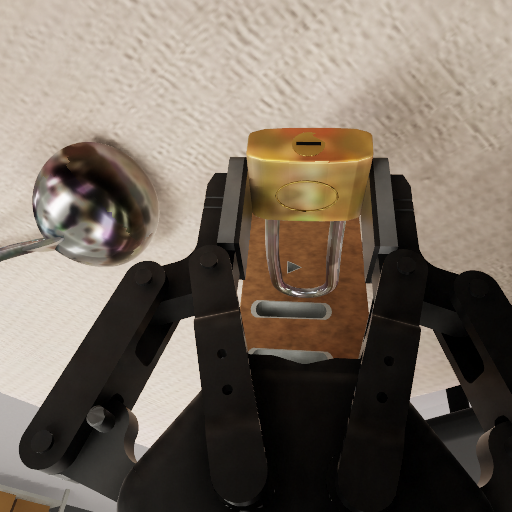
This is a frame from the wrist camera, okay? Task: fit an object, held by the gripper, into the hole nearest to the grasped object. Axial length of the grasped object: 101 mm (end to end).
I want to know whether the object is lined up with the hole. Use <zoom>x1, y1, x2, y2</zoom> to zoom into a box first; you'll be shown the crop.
<zoom>150, 60, 440, 350</zoom>
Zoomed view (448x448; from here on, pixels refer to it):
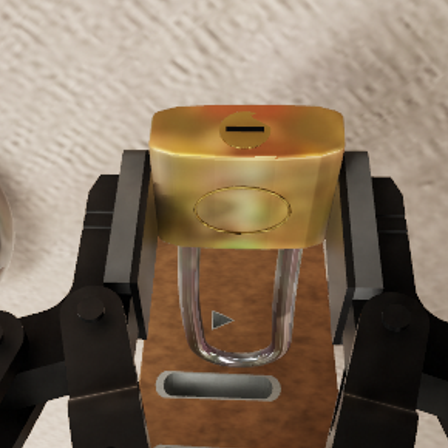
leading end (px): [238, 364]
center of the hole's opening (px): [217, 385]
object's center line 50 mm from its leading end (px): [241, 273]
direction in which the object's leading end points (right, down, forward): [0.07, 0.54, 0.84]
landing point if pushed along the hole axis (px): [237, 386]
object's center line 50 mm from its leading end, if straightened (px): [243, 250]
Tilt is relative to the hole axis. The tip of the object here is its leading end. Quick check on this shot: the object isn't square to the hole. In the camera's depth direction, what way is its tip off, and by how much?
Away from the camera, 8.9°
